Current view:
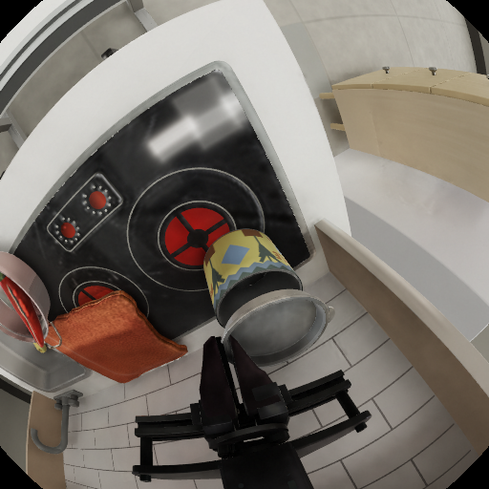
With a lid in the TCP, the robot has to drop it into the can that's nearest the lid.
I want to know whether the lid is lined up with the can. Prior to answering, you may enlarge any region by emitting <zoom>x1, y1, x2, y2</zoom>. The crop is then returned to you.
<zoom>180, 220, 350, 390</zoom>
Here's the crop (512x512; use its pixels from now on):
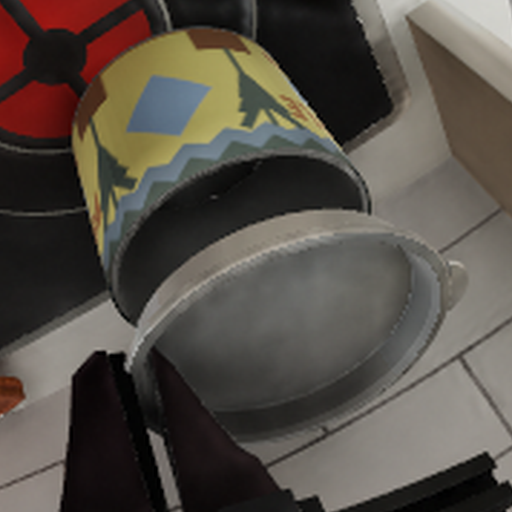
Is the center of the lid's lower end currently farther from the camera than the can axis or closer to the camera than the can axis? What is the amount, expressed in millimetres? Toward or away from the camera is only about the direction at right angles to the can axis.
Closer, 7 mm
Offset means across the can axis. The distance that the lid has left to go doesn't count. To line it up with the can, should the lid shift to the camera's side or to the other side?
the other side
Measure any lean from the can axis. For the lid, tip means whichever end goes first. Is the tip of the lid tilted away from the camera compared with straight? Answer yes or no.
yes
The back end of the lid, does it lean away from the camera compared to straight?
No
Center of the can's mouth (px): [246, 258]
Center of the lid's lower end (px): [281, 321]
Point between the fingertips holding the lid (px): [140, 390]
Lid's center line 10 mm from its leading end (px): [298, 360]
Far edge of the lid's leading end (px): [312, 385]
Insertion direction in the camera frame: [-0.29, -0.52, 0.80]
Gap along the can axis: 23 mm
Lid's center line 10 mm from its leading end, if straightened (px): [300, 361]
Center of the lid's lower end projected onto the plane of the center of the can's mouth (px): [240, 240]
